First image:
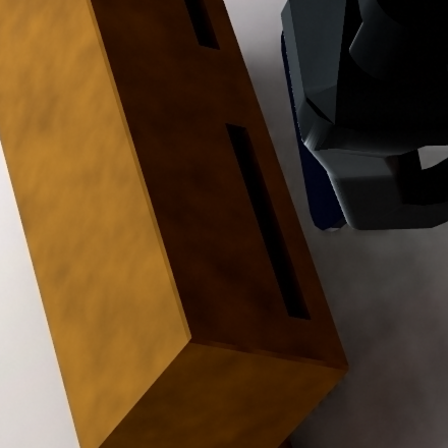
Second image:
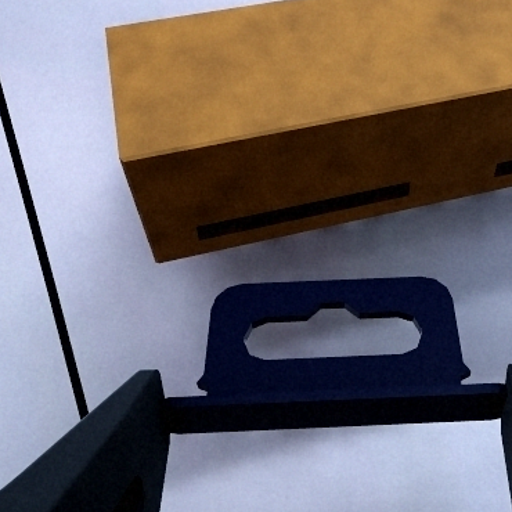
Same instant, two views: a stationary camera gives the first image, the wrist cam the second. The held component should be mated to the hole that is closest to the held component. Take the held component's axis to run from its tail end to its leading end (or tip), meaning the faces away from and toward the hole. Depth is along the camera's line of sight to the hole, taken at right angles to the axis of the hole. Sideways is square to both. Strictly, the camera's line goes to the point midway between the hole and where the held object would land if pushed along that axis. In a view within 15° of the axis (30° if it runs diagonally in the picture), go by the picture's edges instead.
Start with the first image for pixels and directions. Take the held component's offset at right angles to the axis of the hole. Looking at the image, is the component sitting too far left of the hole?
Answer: Yes
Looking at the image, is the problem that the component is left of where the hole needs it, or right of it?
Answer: It's left of it.
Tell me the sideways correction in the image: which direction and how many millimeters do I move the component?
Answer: Right, 5.2 mm
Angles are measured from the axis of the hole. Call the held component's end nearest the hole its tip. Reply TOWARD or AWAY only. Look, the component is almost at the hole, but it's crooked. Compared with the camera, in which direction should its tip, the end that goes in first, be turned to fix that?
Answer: TOWARD
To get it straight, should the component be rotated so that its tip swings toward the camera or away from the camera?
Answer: Toward the camera
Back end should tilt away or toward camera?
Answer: away
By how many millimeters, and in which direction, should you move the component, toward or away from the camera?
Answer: 5.5 mm away from the camera
